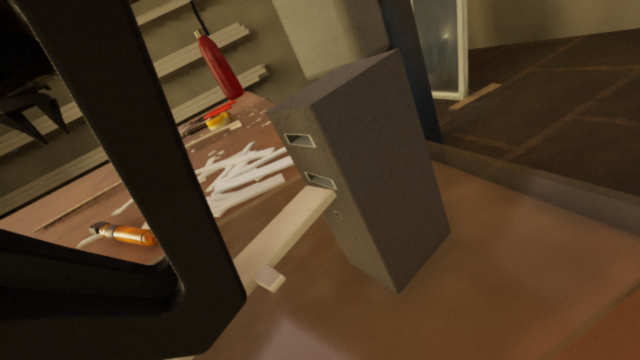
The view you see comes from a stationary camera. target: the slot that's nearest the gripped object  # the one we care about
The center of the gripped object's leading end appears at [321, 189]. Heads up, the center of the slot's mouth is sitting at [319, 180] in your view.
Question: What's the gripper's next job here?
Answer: Tilt the gripped object's back end 7° toward the top of the picture and 3° away from the viewer, pivoting on its leading end. Move the gripped object 2.6 mm toward the top of the picture and 1.1 mm toward the viewer. Then push it straight in.
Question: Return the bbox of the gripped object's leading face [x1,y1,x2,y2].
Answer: [307, 184, 336, 196]
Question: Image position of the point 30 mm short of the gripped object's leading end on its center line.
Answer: [250, 266]
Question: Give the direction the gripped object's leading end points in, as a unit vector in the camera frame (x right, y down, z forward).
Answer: [0.63, -0.66, 0.41]
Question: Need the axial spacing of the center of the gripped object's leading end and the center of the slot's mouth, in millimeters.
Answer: 1.2 mm
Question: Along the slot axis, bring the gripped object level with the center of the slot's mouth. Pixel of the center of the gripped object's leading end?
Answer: [324, 187]
